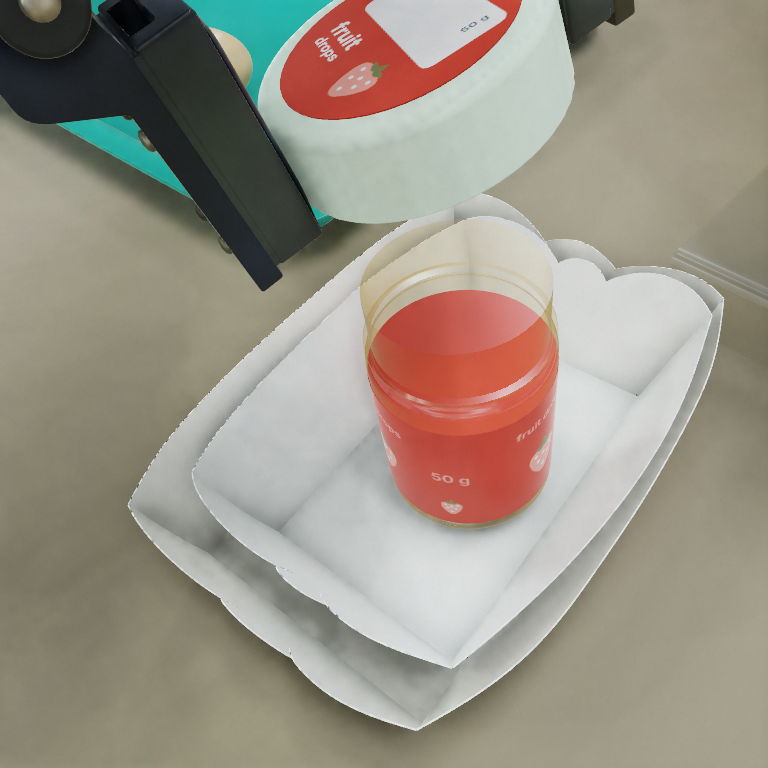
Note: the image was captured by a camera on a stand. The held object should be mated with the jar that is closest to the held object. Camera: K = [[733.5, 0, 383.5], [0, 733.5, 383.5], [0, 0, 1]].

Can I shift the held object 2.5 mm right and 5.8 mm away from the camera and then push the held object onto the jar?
Not yet. Tilt the held object's upper end 14° right, pivoting on its bottom. Then make that move, and slide it straight on.
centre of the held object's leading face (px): [427, 120]
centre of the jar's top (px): [454, 281]
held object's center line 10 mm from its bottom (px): [408, 74]
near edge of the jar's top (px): [462, 354]
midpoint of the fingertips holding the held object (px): [435, 154]
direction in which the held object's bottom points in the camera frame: [0.37, 0.56, 0.74]
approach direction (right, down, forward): [0.14, 0.62, 0.77]
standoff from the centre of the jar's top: 48.0 mm
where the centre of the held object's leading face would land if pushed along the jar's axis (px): [446, 299]
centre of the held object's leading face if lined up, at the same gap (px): [438, 101]
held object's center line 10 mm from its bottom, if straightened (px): [421, 70]
